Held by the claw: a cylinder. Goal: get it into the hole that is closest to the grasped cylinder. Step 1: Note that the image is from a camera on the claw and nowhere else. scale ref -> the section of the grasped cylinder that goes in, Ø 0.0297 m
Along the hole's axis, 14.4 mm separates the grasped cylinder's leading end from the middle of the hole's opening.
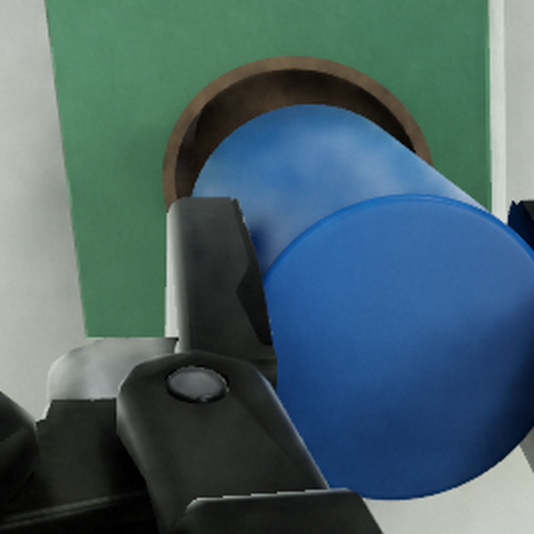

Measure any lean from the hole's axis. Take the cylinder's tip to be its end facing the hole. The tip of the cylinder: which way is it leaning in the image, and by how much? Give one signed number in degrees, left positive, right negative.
12°
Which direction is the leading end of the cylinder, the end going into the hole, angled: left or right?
left
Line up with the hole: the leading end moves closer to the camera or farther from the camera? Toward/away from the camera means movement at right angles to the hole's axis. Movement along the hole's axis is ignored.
Farther
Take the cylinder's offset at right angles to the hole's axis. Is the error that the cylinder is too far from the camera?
No
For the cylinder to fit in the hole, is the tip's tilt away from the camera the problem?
Yes
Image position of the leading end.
[304, 218]
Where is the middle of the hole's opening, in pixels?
[295, 186]
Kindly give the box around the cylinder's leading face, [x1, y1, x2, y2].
[188, 103, 420, 330]
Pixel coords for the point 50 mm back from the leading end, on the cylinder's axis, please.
[382, 321]
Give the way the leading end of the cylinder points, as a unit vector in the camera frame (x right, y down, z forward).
[0.02, -0.24, 0.97]
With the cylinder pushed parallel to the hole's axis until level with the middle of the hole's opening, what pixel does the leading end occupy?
[321, 179]
